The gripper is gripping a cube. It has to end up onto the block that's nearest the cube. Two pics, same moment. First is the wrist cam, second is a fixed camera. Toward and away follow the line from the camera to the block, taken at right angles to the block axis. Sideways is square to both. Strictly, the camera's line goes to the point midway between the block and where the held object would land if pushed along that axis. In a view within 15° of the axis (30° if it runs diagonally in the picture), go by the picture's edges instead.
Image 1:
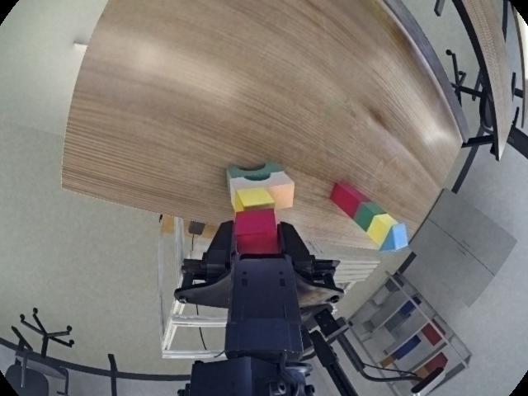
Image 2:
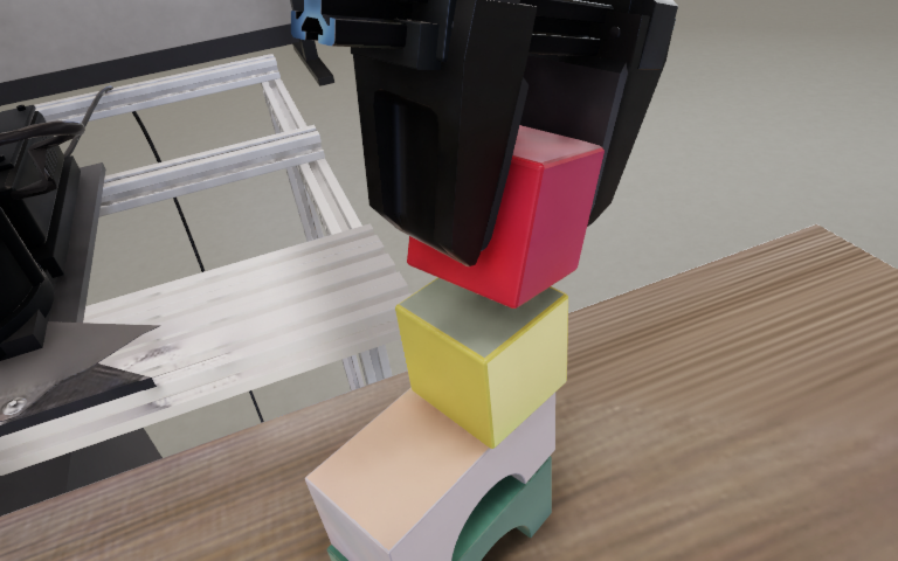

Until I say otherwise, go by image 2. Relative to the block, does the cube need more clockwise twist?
Yes.
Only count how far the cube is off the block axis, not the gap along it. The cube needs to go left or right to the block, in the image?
Left
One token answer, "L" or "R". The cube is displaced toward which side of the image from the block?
R
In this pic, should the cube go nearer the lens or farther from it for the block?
Nearer
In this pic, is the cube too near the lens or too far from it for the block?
Too far
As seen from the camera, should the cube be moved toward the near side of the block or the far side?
near
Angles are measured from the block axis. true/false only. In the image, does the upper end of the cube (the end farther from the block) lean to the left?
false
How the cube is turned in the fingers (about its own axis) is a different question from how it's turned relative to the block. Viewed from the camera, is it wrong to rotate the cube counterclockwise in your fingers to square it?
Yes
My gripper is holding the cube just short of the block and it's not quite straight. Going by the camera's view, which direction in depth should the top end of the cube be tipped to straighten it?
Toward the camera
